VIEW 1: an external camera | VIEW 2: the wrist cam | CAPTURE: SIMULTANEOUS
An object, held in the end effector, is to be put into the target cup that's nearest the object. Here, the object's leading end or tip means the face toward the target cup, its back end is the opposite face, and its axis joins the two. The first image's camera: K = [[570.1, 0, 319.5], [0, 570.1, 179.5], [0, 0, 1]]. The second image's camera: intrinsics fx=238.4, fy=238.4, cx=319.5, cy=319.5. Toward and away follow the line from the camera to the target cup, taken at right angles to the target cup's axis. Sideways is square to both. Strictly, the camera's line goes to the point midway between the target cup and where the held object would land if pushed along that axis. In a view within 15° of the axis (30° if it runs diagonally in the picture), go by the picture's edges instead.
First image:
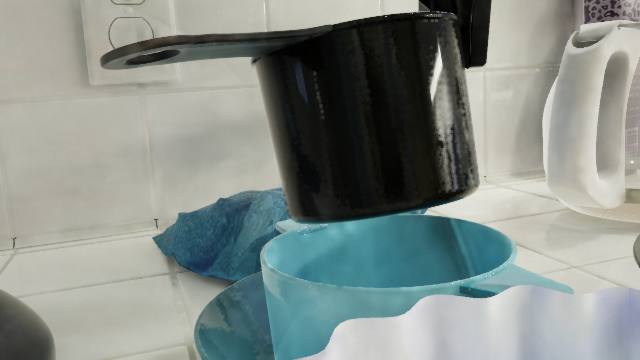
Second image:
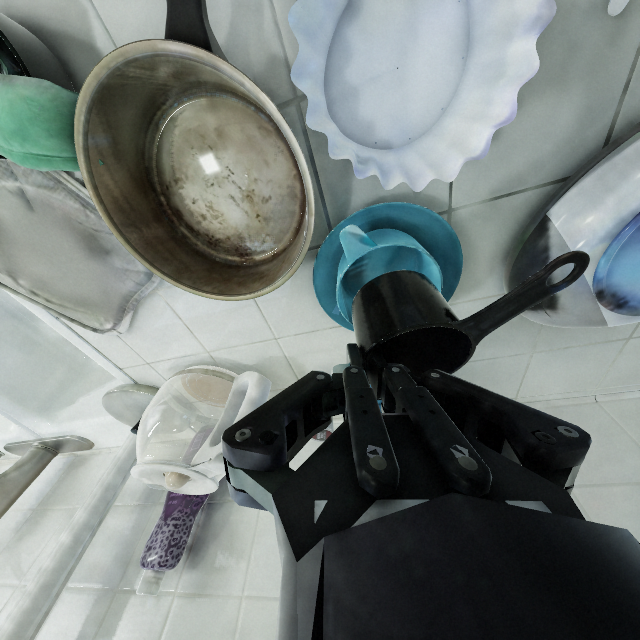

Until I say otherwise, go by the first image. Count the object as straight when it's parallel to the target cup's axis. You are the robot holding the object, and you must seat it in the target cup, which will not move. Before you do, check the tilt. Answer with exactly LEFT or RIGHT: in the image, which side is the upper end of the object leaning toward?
LEFT
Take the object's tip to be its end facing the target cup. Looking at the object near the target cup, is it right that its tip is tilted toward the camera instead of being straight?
Yes
